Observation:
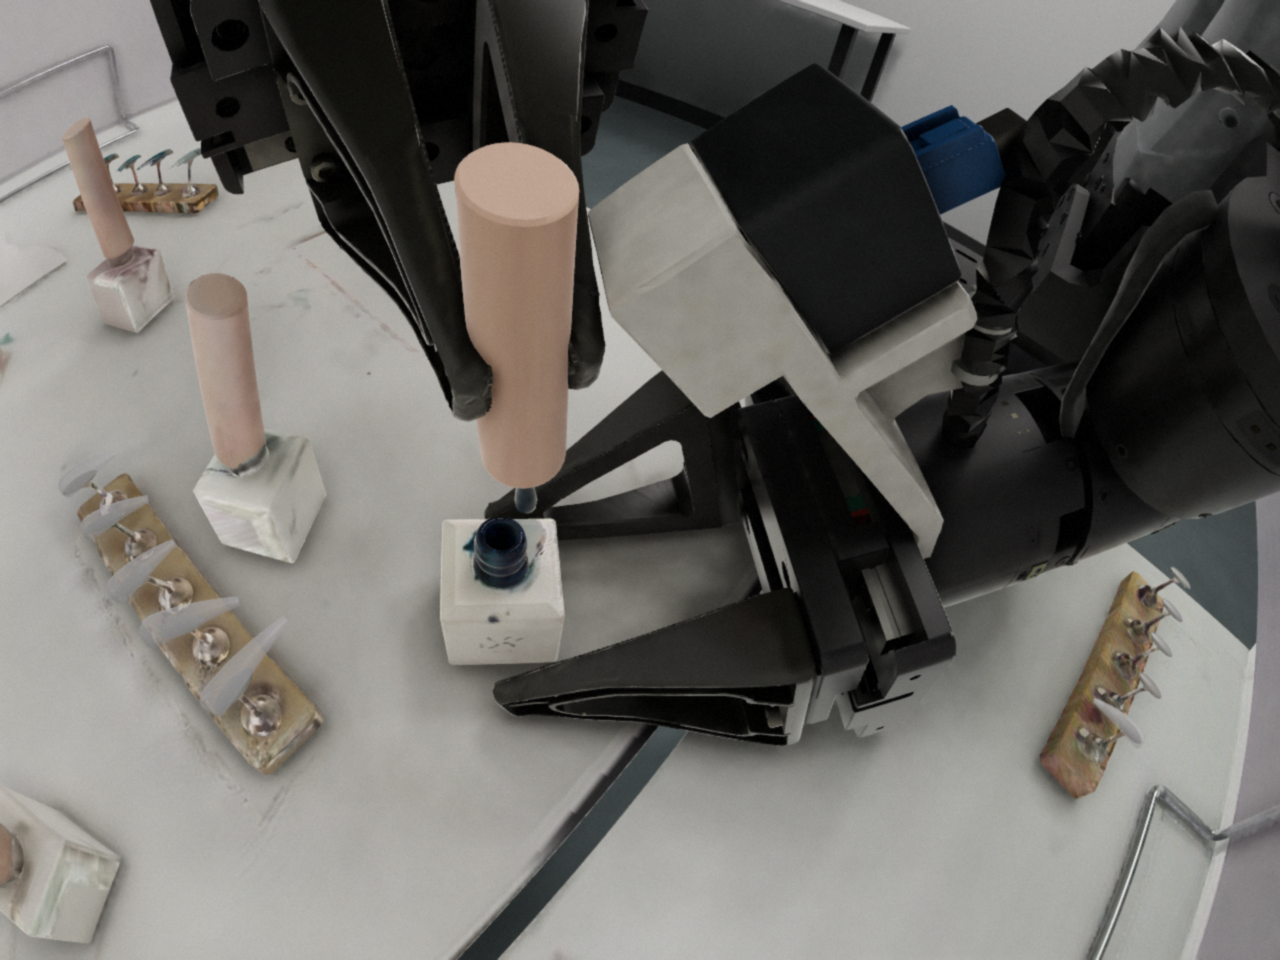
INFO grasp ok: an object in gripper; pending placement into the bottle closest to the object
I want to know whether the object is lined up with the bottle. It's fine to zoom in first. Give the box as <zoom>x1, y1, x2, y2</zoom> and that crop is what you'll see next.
<zoom>450, 400, 630, 580</zoom>
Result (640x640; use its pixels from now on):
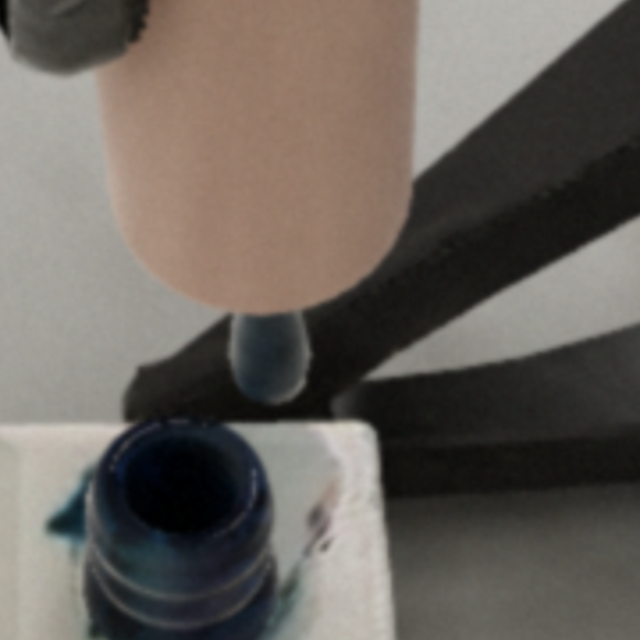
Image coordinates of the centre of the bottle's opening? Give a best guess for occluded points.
[180, 479]
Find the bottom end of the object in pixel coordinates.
[271, 378]
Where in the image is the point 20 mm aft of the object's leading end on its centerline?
[263, 225]
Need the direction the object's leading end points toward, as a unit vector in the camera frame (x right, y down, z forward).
[-0.14, 0.44, 0.89]
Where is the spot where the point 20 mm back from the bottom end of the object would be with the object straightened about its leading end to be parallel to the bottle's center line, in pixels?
[286, 158]
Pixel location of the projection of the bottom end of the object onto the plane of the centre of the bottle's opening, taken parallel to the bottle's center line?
[265, 473]
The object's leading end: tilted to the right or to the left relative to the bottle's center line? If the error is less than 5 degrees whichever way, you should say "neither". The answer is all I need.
neither
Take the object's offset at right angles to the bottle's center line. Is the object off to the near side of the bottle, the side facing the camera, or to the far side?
far
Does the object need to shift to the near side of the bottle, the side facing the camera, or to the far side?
near
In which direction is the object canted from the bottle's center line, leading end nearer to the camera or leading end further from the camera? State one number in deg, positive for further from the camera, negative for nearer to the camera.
13
